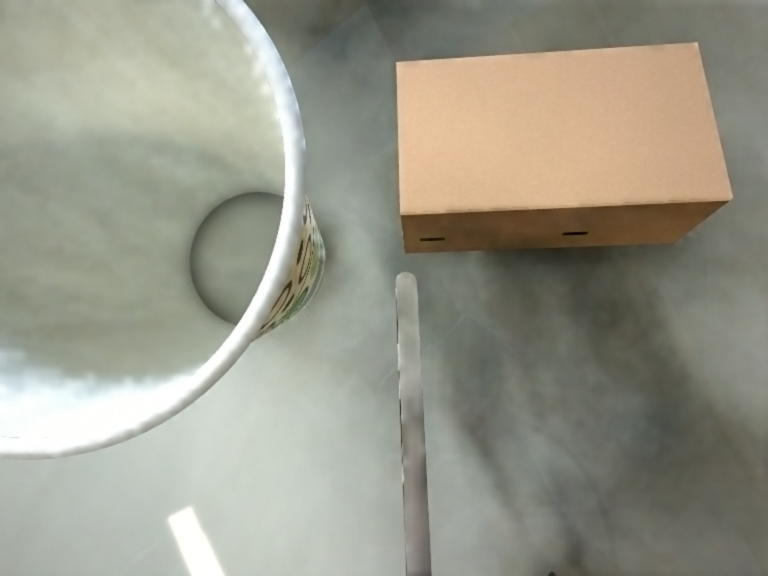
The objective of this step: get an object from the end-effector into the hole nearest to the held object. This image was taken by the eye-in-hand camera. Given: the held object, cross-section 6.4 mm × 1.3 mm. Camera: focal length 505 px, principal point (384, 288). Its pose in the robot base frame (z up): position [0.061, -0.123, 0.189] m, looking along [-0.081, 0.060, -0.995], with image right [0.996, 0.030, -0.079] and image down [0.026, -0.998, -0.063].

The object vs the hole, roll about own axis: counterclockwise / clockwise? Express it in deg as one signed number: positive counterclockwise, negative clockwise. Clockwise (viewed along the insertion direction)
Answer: -17
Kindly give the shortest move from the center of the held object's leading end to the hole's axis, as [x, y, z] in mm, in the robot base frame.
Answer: [8.2, 0.5, 0.1]
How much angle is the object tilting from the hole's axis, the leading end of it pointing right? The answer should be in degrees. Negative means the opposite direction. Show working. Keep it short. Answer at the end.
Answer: Leading end at (405, 272)
50 mm back along its center line: (413, 451)
If it were straight, that would be at (410, 451)
The difference has a component of 2.8 px right
At about 3.78 px/mm, that's 2.8 / 3.78 = 0.7 mm
Its tail end leans asin(0.7 / 50) = 1° that way, so its leading end points left
=> -1
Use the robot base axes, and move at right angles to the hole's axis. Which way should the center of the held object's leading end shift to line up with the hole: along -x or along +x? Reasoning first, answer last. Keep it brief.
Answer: Move right ≈ 8.2 mm, along [1.00, 0.06, -0.01]
Move to the far side ≈ -0.1 mm, along [0.01, -0.22, -0.98]
x: 8.2 × 1.0 + -0.1 × 0.01 = 8.2 mm
=> +x
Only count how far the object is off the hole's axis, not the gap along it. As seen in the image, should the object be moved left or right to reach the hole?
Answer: Right
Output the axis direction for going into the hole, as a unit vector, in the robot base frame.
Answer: [-0.06, 0.97, -0.22]
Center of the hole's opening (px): (432, 239)
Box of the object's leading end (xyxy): [396, 271, 415, 273]
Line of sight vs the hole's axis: 68°
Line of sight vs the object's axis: 71°
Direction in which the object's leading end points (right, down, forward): [-0.03, -0.96, 0.29]
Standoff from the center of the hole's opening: 9.9 mm
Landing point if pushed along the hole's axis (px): (404, 240)
